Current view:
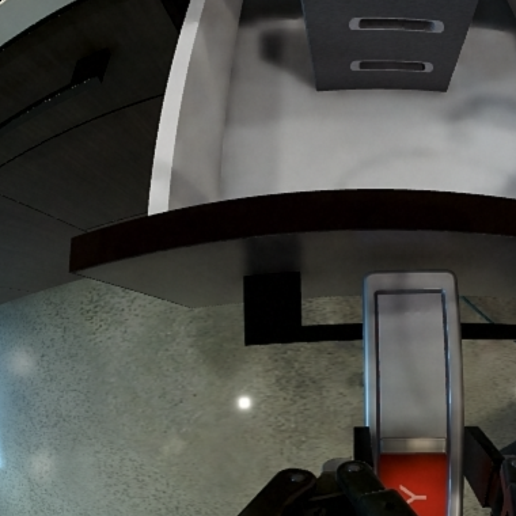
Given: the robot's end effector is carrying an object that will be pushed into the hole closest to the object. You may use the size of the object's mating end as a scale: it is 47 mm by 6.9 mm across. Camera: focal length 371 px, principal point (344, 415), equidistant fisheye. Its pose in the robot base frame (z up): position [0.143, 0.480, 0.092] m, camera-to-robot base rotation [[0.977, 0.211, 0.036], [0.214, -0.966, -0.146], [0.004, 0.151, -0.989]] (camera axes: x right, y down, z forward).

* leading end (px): (408, 269)
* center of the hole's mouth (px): (397, 24)
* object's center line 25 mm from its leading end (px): (411, 317)
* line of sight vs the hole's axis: 39 degrees
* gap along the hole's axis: 18.1 cm
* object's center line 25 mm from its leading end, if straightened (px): (411, 319)
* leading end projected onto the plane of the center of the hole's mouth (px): (381, 27)

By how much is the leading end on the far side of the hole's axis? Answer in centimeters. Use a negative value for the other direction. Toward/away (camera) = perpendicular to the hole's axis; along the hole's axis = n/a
0.2

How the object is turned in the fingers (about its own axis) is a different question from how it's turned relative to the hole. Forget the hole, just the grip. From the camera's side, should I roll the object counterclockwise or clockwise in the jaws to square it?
clockwise

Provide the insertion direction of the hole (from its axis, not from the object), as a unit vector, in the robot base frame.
[-0.26, 0.97, 0.00]

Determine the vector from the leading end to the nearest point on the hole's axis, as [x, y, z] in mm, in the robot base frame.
[9.5, 2.5, 4.0]

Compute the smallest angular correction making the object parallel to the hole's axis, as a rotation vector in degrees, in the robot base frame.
[9, 2, 2]

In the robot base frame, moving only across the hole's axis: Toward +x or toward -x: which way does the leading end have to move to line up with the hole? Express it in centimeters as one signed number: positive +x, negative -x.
1.0

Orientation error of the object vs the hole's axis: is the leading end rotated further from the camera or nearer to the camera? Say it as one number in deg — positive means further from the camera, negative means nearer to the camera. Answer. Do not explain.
10

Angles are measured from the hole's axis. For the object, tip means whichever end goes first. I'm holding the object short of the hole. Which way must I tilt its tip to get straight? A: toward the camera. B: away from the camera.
A

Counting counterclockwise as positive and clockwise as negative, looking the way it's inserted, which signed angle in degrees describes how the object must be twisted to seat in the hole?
-7°

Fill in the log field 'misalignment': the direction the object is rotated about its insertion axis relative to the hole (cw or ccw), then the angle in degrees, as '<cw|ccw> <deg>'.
ccw 7
